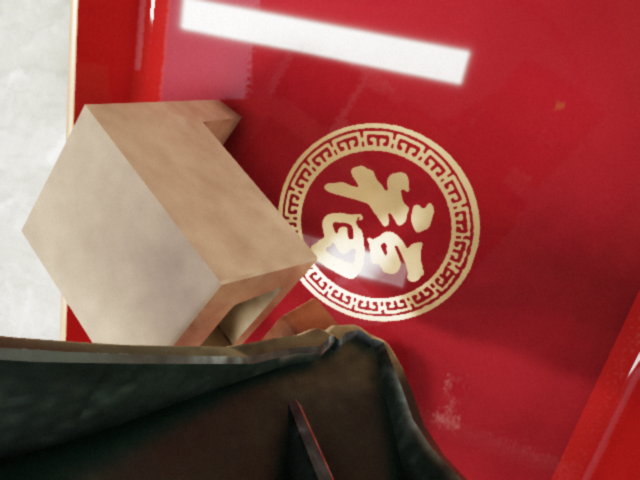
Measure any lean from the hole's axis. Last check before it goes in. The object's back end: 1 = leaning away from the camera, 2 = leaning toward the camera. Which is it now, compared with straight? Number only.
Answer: 2
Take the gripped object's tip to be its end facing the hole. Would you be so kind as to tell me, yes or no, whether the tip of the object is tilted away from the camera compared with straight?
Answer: Yes
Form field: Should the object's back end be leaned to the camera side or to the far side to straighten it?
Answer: The back end should be leaned 3.9° to the far side.
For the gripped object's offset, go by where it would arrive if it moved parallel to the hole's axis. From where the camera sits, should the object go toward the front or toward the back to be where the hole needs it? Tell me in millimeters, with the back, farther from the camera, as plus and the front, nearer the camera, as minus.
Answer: -8.3 mm
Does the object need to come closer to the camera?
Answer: Yes.
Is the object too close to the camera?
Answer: No.
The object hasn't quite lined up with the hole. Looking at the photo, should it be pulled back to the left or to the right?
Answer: It should be pulled back to the left.
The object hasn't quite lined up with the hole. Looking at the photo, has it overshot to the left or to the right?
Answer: It has overshot to the right.
